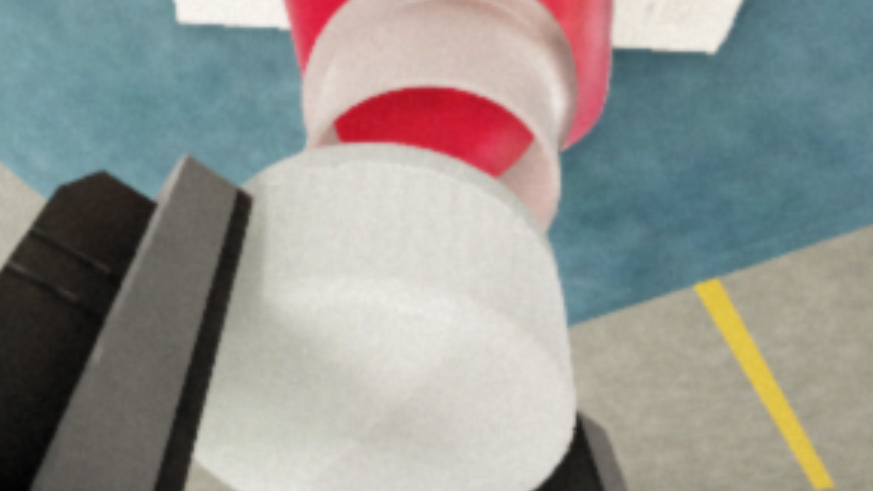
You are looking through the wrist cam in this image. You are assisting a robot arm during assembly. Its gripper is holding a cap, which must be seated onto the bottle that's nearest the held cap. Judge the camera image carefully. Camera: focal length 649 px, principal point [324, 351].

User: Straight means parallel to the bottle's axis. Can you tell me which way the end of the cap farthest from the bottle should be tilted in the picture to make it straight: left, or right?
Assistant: Left
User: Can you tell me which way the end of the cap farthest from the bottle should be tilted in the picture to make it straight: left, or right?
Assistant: Left
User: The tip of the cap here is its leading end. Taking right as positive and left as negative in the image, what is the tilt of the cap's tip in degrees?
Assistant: -2°
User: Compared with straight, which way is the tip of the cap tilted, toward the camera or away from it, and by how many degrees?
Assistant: Away from the camera, 4°
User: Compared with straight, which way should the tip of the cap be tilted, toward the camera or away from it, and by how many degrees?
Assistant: Toward the camera, 4°
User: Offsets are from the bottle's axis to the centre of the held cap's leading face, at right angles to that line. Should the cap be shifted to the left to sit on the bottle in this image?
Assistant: No
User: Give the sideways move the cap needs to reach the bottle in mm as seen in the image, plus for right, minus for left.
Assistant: +4.4 mm
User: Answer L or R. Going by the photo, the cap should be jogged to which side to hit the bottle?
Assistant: R
